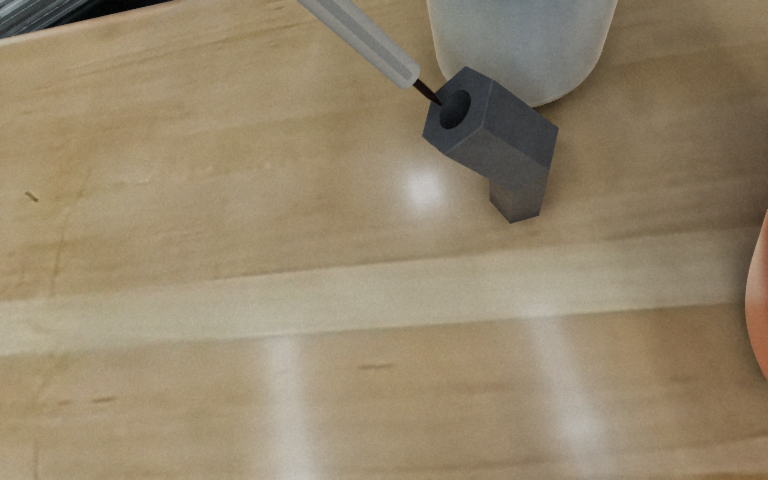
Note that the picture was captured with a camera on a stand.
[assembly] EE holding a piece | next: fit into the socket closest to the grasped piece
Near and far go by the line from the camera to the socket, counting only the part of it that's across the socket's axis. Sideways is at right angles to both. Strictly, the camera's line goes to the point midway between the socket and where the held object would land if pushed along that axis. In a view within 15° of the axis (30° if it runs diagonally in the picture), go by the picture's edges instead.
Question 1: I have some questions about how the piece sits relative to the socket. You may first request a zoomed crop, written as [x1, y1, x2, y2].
[340, 30, 480, 170]
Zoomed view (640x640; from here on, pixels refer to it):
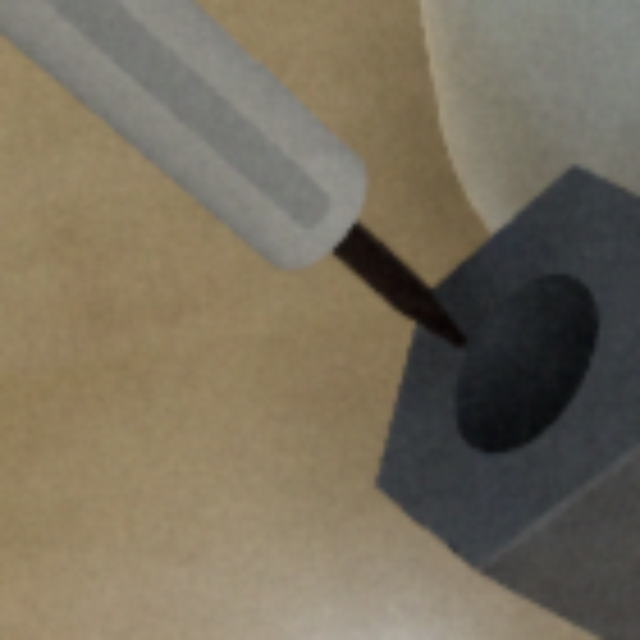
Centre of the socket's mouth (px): (524, 363)
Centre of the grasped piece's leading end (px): (461, 342)
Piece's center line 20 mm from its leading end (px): (273, 173)
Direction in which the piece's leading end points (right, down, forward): [0.65, 0.31, 0.69]
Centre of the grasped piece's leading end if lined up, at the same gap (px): (498, 347)
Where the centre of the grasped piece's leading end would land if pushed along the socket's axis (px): (487, 358)
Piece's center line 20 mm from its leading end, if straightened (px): (236, 202)
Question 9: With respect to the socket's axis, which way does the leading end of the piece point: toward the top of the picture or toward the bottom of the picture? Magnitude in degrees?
Down, 7 degrees
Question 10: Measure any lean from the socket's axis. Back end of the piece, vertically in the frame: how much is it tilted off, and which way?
7°, up
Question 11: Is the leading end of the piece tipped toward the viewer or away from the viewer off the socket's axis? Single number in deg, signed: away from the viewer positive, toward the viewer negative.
5
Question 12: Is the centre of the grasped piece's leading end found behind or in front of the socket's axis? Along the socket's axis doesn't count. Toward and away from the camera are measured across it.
Behind
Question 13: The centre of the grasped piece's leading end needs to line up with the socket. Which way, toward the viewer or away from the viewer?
Toward
